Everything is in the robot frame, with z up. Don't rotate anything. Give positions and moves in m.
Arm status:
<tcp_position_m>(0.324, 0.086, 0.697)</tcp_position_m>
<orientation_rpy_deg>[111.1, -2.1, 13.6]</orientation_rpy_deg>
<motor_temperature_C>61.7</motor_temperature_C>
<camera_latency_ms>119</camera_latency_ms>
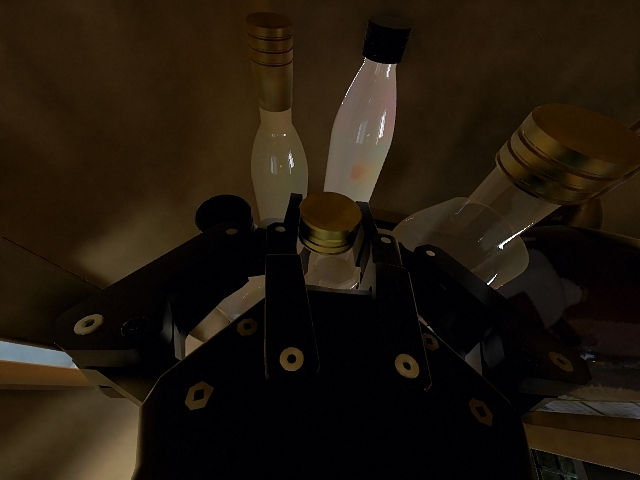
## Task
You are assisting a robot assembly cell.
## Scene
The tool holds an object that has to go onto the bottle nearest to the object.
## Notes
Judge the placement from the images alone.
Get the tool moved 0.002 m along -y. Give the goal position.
(0.324, 0.084, 0.697)
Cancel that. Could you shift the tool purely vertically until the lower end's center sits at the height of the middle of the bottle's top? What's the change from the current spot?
(0.000, 0.000, -0.006)
